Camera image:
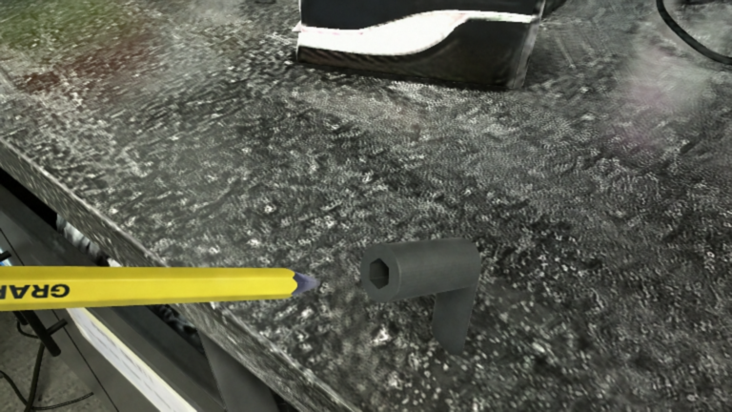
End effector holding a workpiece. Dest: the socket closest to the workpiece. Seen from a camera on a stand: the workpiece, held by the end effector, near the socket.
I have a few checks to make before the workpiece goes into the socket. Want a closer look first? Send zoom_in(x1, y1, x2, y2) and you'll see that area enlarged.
zoom_in(200, 170, 420, 390)
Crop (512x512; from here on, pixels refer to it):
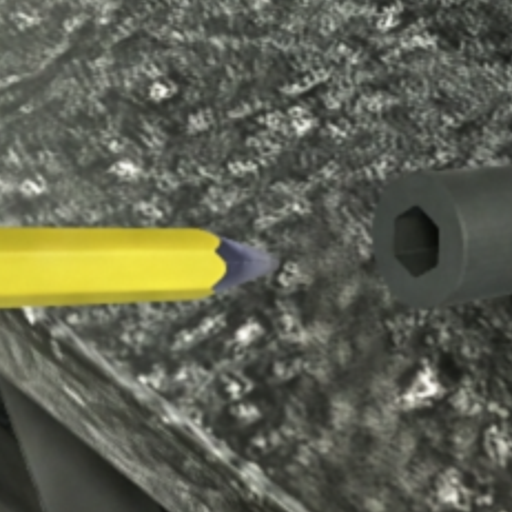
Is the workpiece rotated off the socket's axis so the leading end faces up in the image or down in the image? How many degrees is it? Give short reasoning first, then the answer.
Leading end at [276, 262]
30 mm back along its center line: [39, 266]
If it were straight, that would be at [29, 297]
The difference has a component of 28.5 px up in the image
At about 10.39 px/mm, that's 28.5 / 10.39 = 2.7 mm
Its tail end leans asin(2.7 / 30) = 5° that way, so its leading end points down in the image
Answer: 5 deg down
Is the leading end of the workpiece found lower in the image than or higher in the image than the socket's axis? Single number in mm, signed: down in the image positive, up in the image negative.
+0.2
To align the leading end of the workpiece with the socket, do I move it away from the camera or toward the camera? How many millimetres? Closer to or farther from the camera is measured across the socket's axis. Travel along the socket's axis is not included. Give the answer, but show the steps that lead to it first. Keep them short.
Leading end at [276, 262], socket at [415, 241]
Gap along the axis ≈ 17.4 mm
Pushed straight in, it lands at [390, 246]
Its miss has a component of 26.0 px away from the camera
Scale that way ≈ 5.47 px/mm
Offset = 26.0 / 5.47 = 4.8 mm
Answer: 4.8 mm toward
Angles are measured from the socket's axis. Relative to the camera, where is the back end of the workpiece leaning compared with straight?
Toward the camera
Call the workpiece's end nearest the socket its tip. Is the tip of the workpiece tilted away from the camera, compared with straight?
Yes
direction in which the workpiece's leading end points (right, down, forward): [0.70, 0.09, 0.71]
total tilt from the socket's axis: 7 deg
